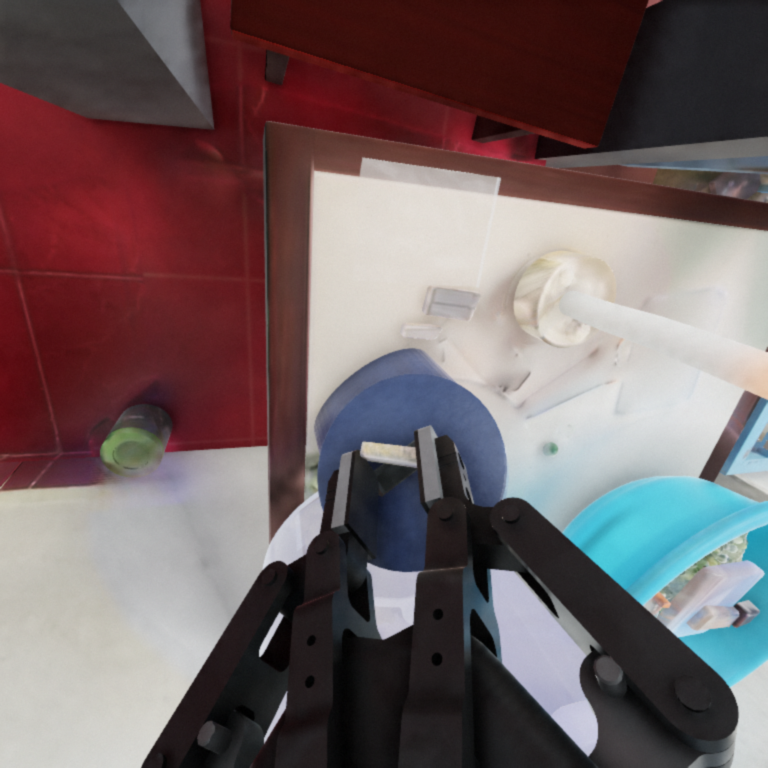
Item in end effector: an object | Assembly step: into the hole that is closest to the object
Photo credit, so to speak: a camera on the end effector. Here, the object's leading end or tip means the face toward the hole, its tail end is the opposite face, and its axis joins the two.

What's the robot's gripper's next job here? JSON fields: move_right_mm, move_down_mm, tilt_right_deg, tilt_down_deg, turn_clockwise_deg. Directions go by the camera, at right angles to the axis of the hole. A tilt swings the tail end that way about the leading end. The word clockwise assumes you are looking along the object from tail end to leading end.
{"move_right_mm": 0.0, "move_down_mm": 0.1, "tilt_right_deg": 0, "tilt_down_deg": 0, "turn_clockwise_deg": -44}
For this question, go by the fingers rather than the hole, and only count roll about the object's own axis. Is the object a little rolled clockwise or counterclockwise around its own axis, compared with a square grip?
Clockwise
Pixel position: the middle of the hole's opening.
(404, 463)
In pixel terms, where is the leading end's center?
(396, 458)
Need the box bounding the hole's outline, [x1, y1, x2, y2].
[370, 433, 439, 494]
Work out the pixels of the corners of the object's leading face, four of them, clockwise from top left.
(371, 447), (425, 454), (423, 469), (368, 461)
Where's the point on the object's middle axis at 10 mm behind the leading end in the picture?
(388, 452)
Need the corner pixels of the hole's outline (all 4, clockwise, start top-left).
(370, 474), (425, 433), (439, 452), (382, 494)
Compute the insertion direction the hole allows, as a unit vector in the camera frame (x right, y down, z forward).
[0.34, 0.37, 0.86]
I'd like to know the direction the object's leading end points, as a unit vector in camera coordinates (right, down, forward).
[0.34, 0.38, 0.86]
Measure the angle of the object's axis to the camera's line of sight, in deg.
22.4°
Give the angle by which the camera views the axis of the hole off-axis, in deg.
20.8°
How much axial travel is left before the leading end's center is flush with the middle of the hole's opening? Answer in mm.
10.9 mm
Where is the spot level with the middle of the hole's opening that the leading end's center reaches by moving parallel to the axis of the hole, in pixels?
(404, 463)
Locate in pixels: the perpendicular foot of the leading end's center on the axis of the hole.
(396, 458)
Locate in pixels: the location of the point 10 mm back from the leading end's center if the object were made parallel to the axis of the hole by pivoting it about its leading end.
(388, 452)
